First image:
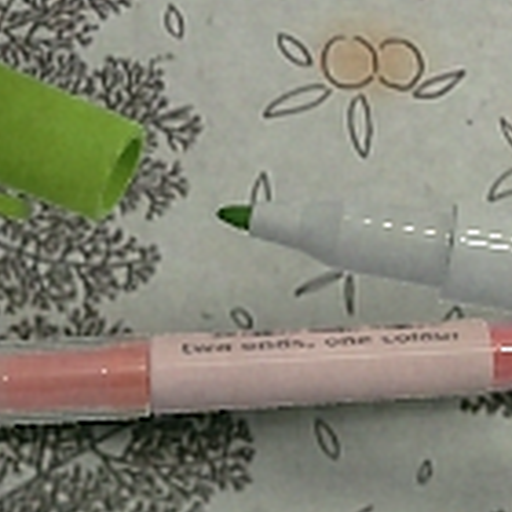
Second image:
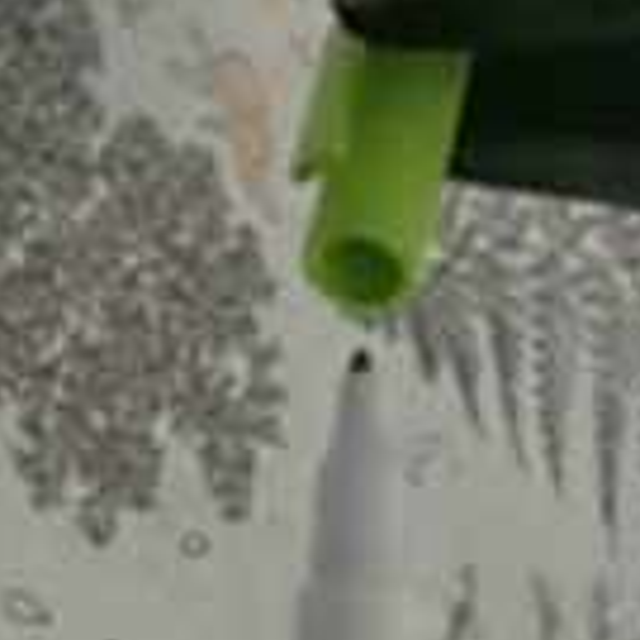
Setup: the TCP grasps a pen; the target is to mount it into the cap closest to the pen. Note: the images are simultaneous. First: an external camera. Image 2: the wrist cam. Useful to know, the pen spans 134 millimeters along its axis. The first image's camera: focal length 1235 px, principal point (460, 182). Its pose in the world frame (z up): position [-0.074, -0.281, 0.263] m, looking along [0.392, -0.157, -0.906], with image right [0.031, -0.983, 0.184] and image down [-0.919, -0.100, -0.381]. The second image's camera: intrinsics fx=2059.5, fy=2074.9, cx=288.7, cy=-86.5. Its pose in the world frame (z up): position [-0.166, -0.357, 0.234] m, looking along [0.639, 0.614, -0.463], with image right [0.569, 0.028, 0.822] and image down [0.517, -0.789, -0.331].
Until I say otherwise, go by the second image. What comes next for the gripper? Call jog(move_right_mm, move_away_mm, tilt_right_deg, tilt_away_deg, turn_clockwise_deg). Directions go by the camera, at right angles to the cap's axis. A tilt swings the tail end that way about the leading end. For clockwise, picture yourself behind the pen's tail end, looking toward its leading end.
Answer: jog(-1.9, 2.9, -11, -8, 0)
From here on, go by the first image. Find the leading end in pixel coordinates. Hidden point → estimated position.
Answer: (216, 212)
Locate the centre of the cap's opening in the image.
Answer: (120, 174)
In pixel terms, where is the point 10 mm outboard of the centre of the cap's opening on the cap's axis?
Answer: (209, 212)
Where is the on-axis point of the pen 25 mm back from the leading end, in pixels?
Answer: (460, 254)
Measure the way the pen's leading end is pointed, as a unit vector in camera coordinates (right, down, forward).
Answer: [-0.98, -0.17, -0.06]
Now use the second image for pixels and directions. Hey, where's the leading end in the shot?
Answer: (361, 346)
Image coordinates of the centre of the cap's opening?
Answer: (358, 270)
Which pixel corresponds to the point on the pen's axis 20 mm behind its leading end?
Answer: (357, 562)
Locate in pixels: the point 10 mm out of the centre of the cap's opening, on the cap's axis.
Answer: (337, 352)
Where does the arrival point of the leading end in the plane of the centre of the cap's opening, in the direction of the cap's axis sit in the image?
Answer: (383, 254)
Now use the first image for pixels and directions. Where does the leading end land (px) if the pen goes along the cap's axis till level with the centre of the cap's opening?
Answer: (114, 169)
